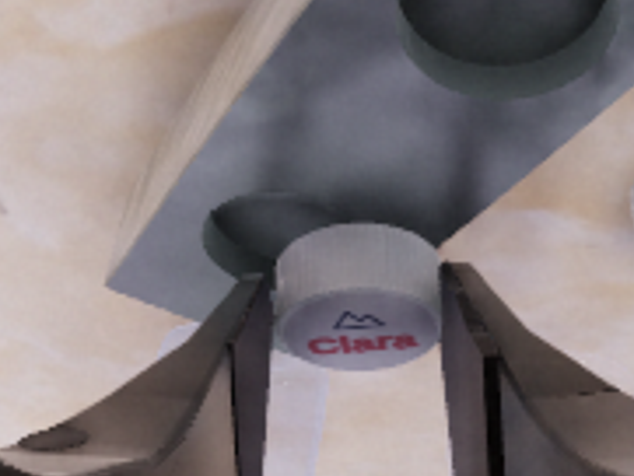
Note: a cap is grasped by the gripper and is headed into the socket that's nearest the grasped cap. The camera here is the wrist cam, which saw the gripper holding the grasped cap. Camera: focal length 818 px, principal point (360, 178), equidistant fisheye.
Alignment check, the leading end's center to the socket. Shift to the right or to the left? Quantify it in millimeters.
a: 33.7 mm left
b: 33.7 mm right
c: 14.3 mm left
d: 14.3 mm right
c

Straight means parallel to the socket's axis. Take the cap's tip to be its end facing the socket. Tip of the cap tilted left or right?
Left
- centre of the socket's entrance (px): (283, 246)
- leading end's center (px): (359, 274)
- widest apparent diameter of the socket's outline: 167 px
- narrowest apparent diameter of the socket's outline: 98 px
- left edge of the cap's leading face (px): (276, 270)
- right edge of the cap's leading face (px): (441, 276)
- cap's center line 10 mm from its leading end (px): (360, 320)
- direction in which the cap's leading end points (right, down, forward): [-0.02, -0.75, 0.66]

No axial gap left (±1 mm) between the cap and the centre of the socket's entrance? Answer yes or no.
no
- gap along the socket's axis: 4.1 mm
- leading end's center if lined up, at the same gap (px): (281, 264)
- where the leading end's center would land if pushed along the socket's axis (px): (360, 255)
